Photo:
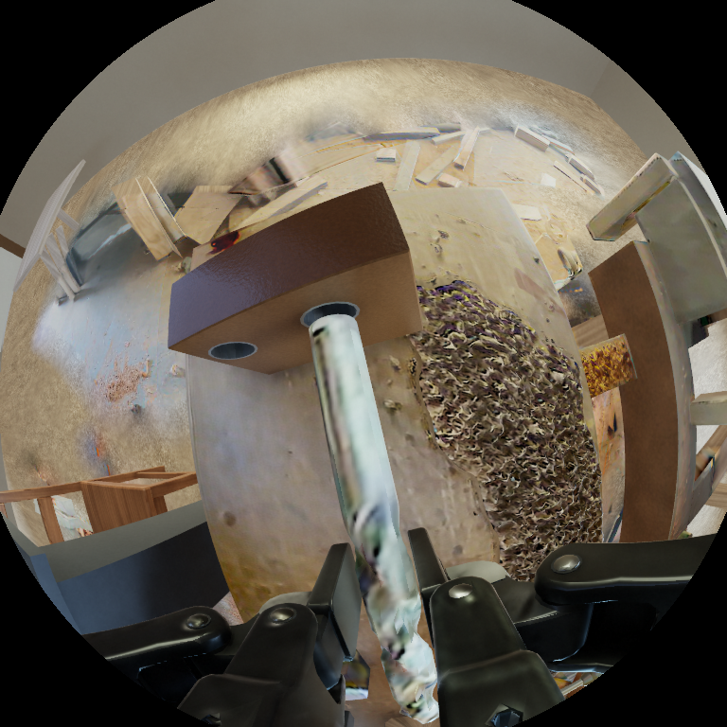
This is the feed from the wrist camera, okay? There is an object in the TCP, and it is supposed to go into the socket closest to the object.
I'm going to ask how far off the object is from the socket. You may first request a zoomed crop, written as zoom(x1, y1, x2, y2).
zoom(240, 250, 490, 500)
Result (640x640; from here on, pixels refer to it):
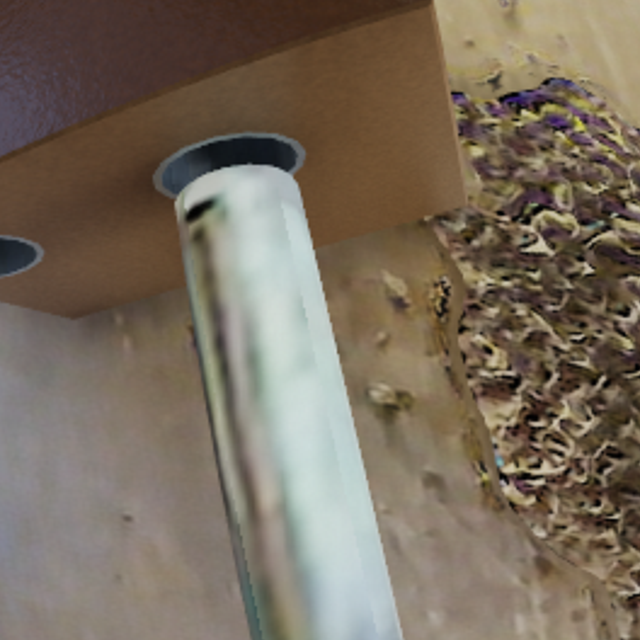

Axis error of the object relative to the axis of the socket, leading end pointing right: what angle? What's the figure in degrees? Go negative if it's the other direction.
0

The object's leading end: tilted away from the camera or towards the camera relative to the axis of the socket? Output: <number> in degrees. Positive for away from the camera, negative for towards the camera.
8

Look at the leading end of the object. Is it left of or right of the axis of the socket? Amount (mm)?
0.2 mm right

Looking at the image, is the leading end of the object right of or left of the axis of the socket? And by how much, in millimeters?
0.2 mm right
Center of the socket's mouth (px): (229, 170)
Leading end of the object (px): (236, 199)
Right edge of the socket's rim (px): (298, 157)
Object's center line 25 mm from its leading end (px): (268, 365)
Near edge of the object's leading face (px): (230, 166)
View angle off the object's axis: 60°
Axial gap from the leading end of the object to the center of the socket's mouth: 4.9 mm
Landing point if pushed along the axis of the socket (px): (231, 168)
